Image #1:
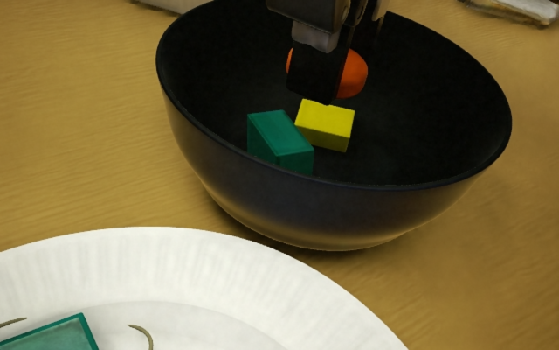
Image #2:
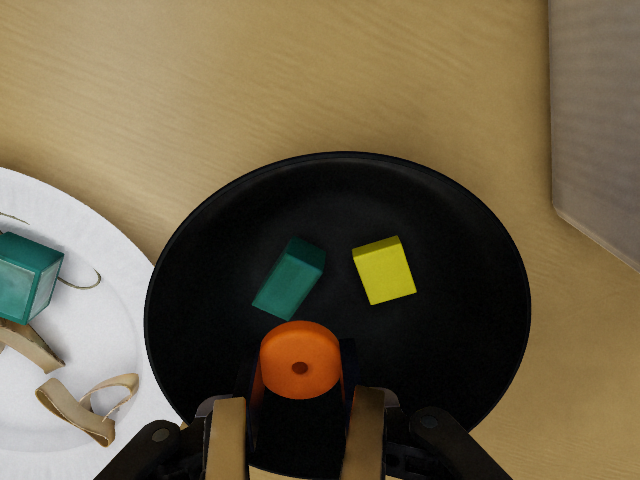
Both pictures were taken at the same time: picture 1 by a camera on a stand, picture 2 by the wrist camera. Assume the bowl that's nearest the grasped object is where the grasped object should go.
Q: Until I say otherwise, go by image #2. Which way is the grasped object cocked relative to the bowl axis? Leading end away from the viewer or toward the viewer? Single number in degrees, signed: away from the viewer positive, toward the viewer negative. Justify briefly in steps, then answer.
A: If it were straight, the grasped object would be seen about 37° from end-on
It's seen about 39° from end-on
Its rear end leans 39 - 37 = 2° away from the viewer, so its leading end points toward the viewer
=> -2
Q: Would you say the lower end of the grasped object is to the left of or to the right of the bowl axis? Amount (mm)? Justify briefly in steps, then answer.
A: Leading end at (300, 353), bowl at (339, 345)
Gap along the axis ≈ 3.0 mm
Pushed straight in, it lands at (300, 348)
Its miss has a component of 39.6 px to the left
Scale that way ≈ 2.25 px/mm
Offset = 39.6 / 2.25 = 17.6 mm
=> Left, 17.6 mm
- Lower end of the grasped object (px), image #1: (324, 78)
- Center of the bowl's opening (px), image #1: (336, 68)
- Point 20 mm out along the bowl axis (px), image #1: (346, 30)
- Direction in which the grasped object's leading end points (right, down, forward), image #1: [-0.18, 0.73, 0.66]
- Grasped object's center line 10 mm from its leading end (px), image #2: (299, 368)
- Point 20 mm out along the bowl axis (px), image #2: (343, 375)
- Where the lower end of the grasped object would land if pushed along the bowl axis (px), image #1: (323, 83)
